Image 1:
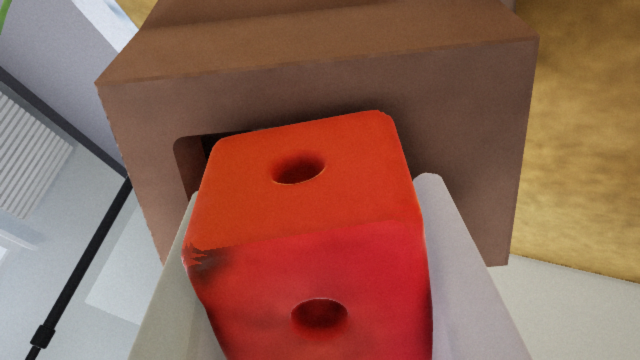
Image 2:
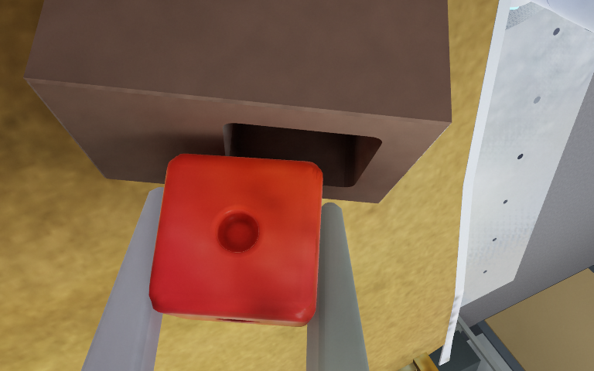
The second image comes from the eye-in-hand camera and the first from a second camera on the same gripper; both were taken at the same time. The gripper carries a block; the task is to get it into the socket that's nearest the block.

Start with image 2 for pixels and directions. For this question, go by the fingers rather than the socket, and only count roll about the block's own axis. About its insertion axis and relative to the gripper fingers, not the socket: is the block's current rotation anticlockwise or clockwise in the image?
anticlockwise
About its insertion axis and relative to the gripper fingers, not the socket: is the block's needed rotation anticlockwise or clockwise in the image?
clockwise
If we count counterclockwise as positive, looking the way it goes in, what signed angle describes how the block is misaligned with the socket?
5°
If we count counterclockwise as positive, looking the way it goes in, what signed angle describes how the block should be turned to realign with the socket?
-5°
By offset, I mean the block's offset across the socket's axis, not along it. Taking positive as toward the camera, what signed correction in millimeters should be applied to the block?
+4 mm
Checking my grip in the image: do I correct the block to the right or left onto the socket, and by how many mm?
Right, 11 mm
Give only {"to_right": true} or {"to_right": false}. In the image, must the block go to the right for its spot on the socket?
{"to_right": true}
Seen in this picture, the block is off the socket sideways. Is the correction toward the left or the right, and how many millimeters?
Toward the right, 11 mm
